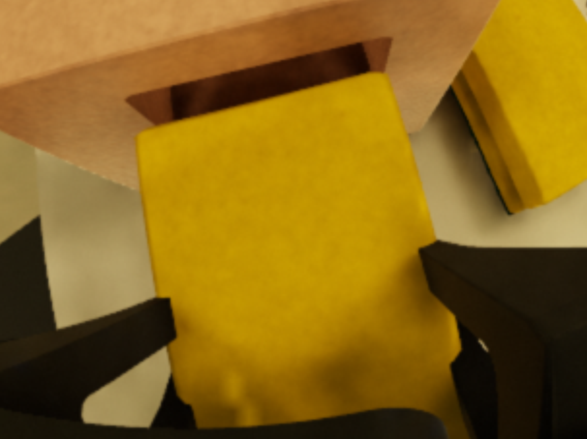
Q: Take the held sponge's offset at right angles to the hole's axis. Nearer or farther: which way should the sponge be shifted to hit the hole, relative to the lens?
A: Nearer
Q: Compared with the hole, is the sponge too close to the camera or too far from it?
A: Too far
